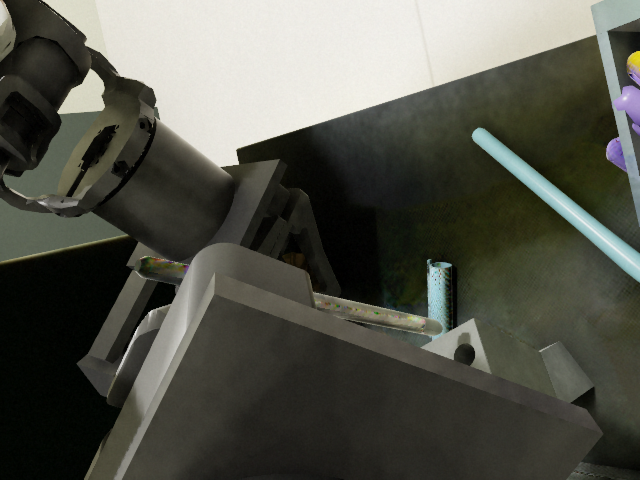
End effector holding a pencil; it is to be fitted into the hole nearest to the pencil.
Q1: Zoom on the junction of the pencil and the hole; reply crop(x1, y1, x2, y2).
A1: crop(390, 260, 530, 400)
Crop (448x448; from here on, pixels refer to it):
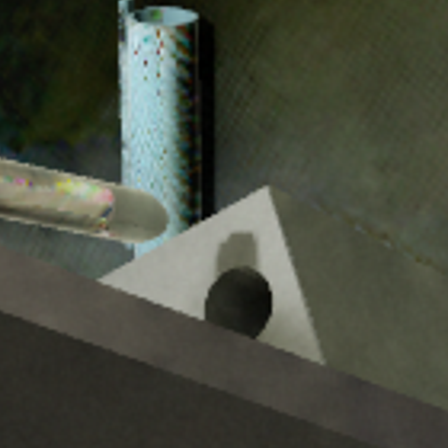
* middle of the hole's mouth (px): [237, 306]
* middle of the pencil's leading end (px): [153, 220]
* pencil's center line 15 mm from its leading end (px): [78, 204]
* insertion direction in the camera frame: [0.70, 0.36, 0.62]
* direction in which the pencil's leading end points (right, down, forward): [0.70, 0.21, 0.68]
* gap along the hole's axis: 18.9 mm
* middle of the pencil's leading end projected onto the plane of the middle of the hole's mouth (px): [240, 261]
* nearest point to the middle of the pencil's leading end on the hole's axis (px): [149, 266]

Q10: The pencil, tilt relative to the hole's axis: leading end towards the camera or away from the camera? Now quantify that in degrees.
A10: 5 degrees away

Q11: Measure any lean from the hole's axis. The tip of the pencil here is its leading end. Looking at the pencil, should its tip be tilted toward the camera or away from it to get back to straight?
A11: toward

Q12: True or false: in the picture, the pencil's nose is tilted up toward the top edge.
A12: True

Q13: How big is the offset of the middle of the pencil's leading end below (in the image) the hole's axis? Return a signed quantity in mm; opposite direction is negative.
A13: -5.3

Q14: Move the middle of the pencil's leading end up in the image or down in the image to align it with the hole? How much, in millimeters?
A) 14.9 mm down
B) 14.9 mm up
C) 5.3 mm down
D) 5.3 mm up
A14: C

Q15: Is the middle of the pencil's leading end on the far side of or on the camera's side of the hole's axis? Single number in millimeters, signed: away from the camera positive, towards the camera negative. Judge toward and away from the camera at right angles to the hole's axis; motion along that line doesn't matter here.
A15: 2.5
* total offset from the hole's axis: 5.9 mm
